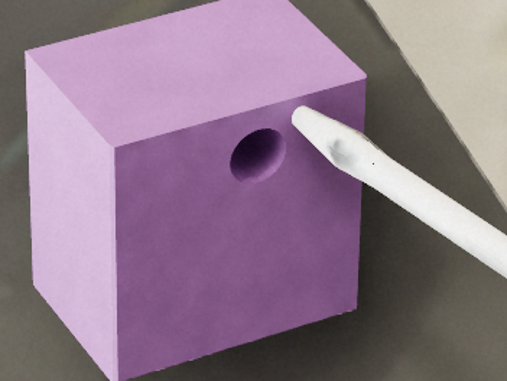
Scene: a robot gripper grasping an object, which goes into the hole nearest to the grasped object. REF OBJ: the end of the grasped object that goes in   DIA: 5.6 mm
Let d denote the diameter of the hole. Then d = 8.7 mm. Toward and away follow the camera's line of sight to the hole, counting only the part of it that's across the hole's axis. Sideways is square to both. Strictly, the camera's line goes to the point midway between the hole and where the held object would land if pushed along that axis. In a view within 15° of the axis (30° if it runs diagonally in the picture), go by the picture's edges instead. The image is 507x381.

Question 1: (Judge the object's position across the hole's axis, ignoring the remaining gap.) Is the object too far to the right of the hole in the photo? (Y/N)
Y
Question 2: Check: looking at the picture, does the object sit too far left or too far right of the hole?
Too far right
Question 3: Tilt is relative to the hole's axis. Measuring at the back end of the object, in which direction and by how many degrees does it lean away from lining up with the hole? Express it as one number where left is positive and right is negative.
-7°
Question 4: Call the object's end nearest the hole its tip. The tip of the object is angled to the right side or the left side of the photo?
It is angled to the left side.
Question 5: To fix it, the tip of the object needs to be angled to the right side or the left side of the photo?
It needs to be angled to the right side.
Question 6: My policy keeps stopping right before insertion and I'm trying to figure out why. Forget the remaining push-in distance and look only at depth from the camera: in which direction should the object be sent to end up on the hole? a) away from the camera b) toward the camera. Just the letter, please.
a
